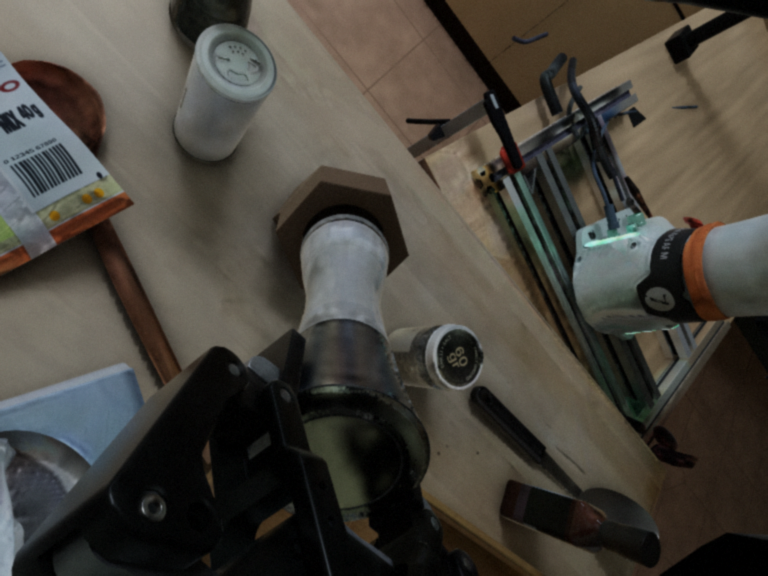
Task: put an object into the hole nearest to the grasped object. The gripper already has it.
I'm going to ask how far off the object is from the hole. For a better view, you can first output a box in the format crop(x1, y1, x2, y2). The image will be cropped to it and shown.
crop(150, 120, 540, 510)
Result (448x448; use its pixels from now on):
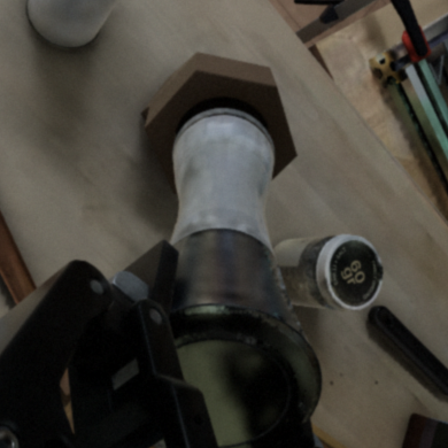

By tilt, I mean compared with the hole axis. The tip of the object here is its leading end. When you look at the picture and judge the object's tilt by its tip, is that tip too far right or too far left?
The tip is too far right.

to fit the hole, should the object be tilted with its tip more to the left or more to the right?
left

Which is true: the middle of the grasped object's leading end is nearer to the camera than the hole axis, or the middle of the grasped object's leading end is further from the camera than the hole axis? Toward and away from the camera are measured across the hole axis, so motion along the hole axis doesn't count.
Nearer

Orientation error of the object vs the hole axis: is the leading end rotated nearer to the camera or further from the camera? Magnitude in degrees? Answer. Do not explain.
Further, 4°
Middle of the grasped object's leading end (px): [224, 157]
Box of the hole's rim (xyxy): [175, 97, 270, 184]
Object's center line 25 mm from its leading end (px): [223, 173]
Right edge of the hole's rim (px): [270, 139]
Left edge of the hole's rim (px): [174, 146]
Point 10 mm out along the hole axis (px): [223, 149]
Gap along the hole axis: 28 mm
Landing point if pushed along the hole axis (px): [222, 139]
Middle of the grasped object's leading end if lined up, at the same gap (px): [224, 161]
